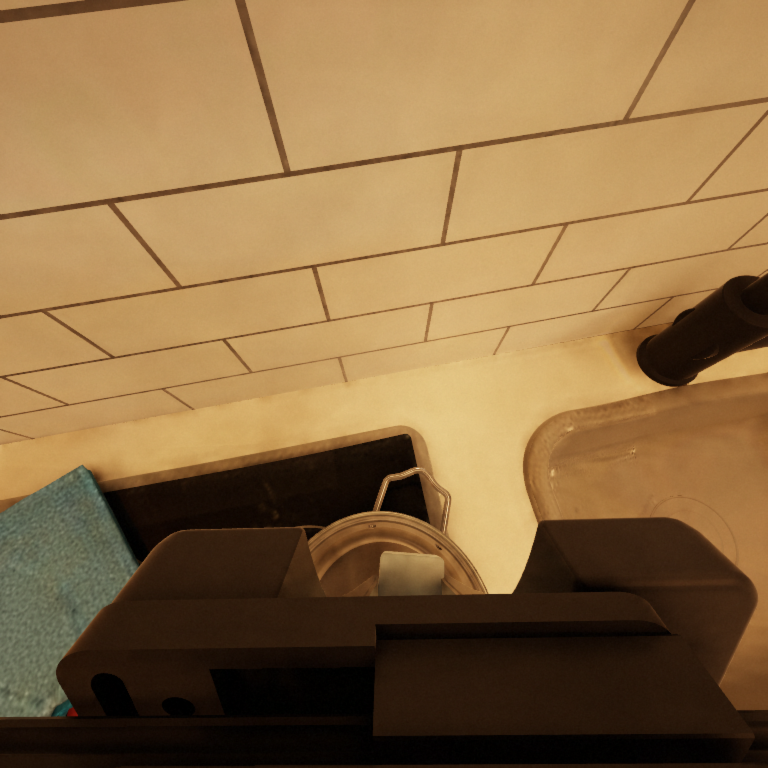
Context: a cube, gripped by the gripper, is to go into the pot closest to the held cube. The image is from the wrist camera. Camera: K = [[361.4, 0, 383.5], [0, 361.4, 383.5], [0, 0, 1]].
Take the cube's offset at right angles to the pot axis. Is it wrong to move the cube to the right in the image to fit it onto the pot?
Yes

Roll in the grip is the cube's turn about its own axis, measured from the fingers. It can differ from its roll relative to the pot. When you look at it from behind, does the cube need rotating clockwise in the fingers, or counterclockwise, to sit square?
counterclockwise

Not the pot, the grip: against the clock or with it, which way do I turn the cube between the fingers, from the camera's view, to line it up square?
against

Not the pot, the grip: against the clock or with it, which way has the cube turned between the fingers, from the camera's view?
with

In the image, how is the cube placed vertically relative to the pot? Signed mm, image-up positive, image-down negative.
+21.4 mm

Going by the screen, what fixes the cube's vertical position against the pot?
Bring it lower
